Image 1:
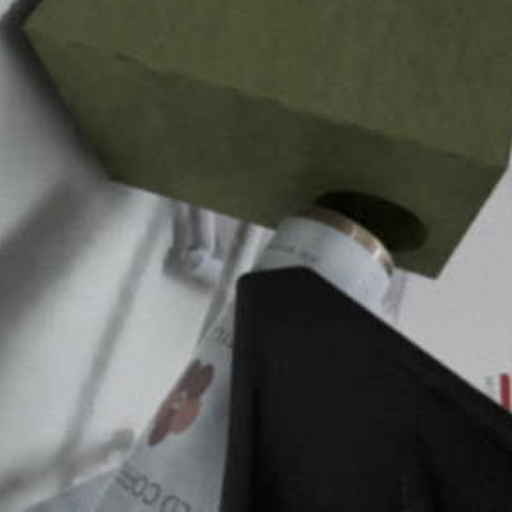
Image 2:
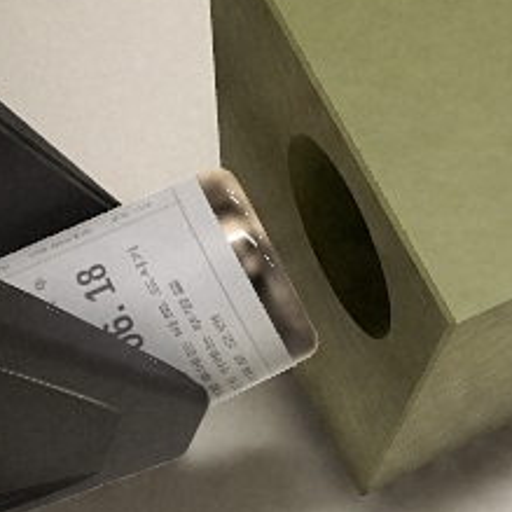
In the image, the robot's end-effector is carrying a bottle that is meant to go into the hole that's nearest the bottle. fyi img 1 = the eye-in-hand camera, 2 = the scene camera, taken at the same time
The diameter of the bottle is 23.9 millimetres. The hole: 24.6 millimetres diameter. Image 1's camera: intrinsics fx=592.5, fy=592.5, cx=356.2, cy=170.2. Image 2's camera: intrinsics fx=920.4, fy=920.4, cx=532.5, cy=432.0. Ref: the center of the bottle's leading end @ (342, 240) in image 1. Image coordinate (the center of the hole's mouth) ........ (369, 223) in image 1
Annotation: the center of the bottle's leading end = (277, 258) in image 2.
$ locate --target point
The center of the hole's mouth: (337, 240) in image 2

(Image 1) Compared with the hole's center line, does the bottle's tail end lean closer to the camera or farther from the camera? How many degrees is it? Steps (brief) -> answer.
If it were straight, the bottle would be seen about 67° from end-on
It's seen about 67° from end-on
Its tail end leans 67 - 67 = 0°
=> 0°

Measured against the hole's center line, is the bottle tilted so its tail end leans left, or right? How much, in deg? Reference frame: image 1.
Left, 12°

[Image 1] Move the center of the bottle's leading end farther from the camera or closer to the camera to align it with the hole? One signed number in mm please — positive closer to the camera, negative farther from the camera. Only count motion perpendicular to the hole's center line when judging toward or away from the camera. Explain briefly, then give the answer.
Image 1: leading end at (342, 240), hole at (369, 223)
Image 2: leading end at (277, 258), hole at (337, 240)
Let g be the gap along the axis, d the offset away from image 1's camera, and s the offset to the right in image 1
s ≈ -4.0 mm
In image 1 it looks 4.7 mm out along the axis: 0.91 g + 0.42 d + 0.01 s = 4.7
In image 2 it looks -0.6 mm across the axis (down is positive): 0.94 d - 0.35 s = -0.6
Solving: g = 6.2 mm, d = -2.1 mm
=> -2.1
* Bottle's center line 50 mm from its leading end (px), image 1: (190, 497)
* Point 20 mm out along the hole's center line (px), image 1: (341, 316)
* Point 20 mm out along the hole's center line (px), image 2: (168, 306)
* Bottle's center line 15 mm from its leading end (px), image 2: (155, 314)
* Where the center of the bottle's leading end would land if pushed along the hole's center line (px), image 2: (326, 239)
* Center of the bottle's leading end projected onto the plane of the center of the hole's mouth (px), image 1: (351, 212)
